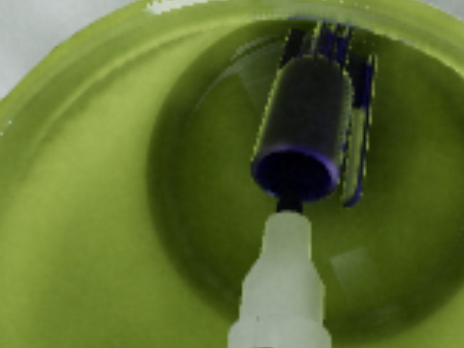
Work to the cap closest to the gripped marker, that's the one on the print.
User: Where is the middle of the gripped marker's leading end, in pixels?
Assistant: (291, 189)
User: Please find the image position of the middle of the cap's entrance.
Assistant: (293, 176)
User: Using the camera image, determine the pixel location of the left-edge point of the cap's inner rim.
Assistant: (256, 168)
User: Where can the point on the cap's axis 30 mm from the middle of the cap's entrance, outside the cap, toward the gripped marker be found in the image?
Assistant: (261, 325)
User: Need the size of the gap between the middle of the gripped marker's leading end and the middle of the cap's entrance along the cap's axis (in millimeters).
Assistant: 4.4
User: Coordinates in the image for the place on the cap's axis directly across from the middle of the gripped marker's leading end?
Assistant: (289, 195)
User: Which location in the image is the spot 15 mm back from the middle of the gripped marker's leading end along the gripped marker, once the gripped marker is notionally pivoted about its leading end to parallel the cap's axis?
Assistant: (275, 262)
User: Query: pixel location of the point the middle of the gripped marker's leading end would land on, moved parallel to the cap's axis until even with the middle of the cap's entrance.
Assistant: (295, 170)
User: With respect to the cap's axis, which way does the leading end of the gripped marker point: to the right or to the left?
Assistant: Left
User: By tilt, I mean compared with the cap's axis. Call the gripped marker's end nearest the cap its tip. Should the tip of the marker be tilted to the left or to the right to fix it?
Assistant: The tip should be tilted to the right.
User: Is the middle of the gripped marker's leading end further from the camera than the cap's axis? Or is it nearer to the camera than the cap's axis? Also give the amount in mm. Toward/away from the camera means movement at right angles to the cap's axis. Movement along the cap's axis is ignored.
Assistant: 1.7 mm nearer
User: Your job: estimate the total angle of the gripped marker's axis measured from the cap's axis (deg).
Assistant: 6.2
